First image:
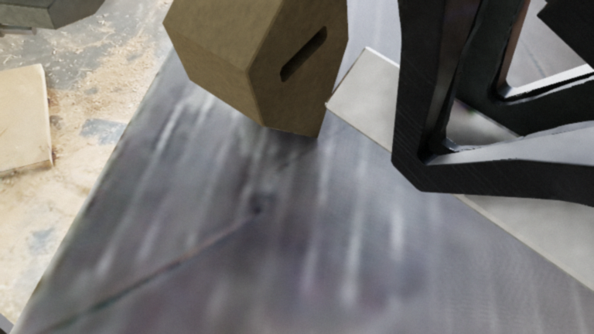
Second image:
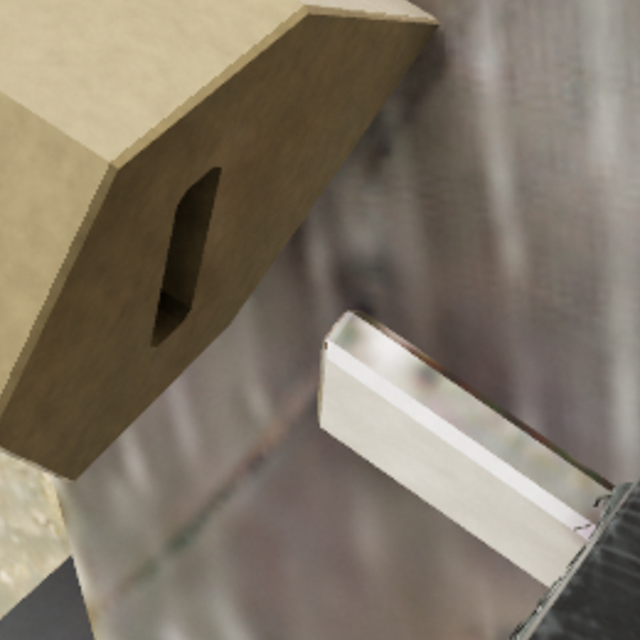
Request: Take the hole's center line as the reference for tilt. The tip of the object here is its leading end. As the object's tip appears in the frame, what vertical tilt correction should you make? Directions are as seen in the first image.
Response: Tip tilted down

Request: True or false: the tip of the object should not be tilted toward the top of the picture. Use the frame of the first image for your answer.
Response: True

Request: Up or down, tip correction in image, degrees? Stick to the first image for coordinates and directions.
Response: Down 5°

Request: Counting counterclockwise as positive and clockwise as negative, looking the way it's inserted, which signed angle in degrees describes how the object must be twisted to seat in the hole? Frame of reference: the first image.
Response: -19°

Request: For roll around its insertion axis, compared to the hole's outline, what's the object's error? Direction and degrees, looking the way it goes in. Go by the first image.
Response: Counterclockwise 19°

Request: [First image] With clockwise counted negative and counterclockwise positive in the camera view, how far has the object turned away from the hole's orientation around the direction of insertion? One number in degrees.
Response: +19°
